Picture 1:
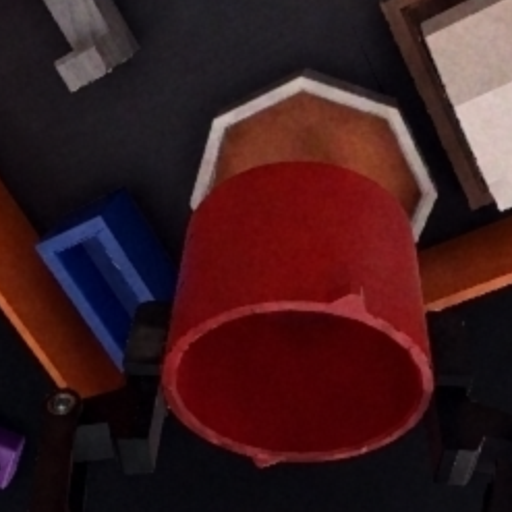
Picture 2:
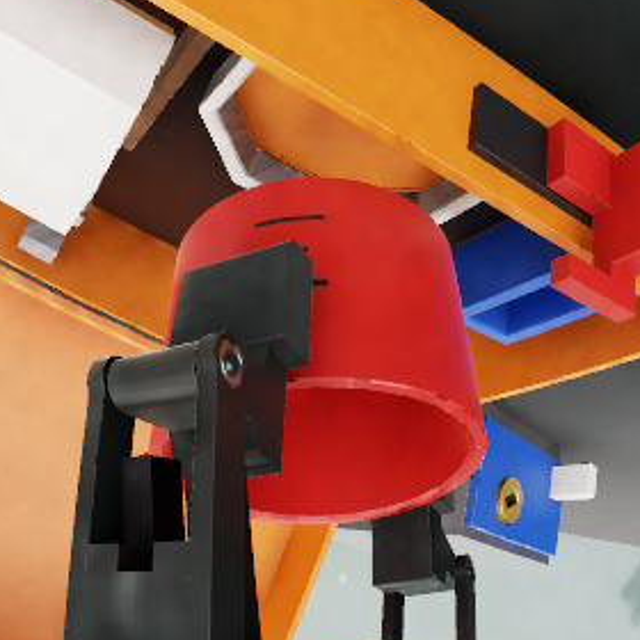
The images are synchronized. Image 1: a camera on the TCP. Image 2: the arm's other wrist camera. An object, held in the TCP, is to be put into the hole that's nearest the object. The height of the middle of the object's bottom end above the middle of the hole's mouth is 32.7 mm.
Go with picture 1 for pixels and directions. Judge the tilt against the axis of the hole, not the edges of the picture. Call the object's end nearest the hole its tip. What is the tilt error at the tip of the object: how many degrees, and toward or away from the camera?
17° toward the camera
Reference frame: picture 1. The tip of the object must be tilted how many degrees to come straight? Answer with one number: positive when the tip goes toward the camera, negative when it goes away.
-17°
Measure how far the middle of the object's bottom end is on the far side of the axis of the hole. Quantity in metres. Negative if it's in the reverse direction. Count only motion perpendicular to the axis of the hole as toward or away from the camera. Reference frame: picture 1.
-0.0005
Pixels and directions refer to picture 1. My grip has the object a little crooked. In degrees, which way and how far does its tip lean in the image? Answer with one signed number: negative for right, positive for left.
8°
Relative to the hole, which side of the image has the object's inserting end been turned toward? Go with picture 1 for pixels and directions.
Left
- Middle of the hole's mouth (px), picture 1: (310, 200)
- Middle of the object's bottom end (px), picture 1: (299, 249)
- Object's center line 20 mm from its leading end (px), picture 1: (298, 311)
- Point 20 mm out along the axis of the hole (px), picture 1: (304, 230)
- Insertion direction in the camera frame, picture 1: [0.12, -0.43, 0.90]
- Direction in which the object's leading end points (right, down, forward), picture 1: [0.03, -0.69, 0.72]
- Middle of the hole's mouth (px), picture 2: (348, 153)
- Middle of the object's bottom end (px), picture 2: (314, 278)
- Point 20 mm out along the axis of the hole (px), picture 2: (329, 226)
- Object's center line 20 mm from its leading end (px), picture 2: (316, 360)
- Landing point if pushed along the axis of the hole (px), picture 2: (346, 153)
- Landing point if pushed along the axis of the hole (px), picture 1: (310, 199)
